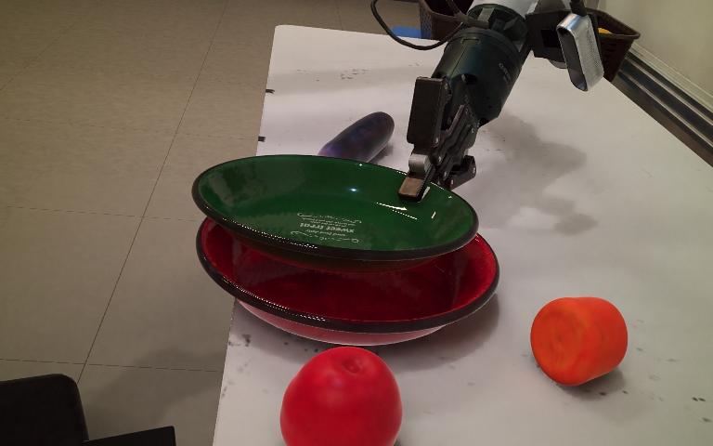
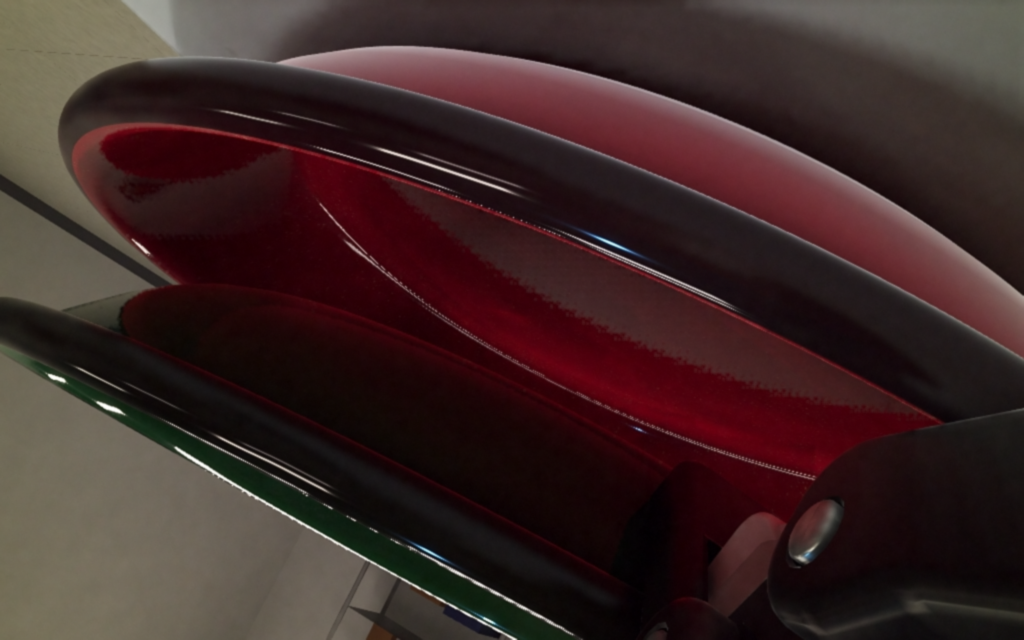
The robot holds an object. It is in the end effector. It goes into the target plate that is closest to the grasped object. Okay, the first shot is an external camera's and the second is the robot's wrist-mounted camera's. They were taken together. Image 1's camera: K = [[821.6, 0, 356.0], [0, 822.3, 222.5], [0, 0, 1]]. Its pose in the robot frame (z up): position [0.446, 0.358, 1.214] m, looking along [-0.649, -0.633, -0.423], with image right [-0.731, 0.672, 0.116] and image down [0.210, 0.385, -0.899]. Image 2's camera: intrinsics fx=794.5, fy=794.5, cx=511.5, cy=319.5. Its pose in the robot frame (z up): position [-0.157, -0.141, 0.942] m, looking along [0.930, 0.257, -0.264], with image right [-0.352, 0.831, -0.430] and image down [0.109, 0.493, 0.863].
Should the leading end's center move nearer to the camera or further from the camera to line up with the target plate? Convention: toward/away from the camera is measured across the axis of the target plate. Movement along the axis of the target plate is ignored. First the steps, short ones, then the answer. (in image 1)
Image 1: leading end at [332, 233], target plate at [350, 243]
Image 2: leading end at [508, 474], target plate at [570, 451]
Let g be the gap along the axis, d the offset away from image 1's camera, and s the offset to the right in image 1
s ≈ -15.0 mm
In image 1 it looks 6.4 mm out along the axis: 0.9 g + 0.45 d + 0.01 s = 6.4
In image 2 it looks 11.9 mm out along the axis: 0.99 g - 0.14 d - 0.06 s = 11.9
Solving: g = 10.3 mm, d = -6.0 mm
Final answer: Further
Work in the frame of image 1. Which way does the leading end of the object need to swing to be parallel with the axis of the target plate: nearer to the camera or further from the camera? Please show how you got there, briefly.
If it were straight, the object would be seen about 64° from end-on
It's seen about 69° from end-on
Its back end leans 69 - 64 = 5° further from the camera, so its leading end points nearer to the camera
Final answer: Further
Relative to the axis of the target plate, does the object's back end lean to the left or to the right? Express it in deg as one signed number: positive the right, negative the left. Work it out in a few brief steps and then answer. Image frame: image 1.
Leading end at [332, 233]
30 mm back along its center line: [337, 198]
If it were straight, that would be at [336, 199]
The difference has a component of 0.4 px to the right
At about 1.26 px/mm, that's 0.4 / 1.26 = 0.3 mm
Its back end leans asin(0.3 / 30) = 1° that way, so its leading end points to the left
Final answer: 1
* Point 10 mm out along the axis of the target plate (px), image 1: [351, 232]
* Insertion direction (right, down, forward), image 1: [-0.12, 0.90, 0.42]
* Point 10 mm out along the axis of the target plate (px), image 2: [553, 489]
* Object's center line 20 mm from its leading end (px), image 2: [470, 549]
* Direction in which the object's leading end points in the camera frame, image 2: [0.45, -0.83, 0.34]
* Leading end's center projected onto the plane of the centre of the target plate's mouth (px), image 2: [526, 437]
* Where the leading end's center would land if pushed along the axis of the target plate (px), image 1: [331, 244]
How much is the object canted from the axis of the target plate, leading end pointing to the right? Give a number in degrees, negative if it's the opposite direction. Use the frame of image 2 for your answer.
1
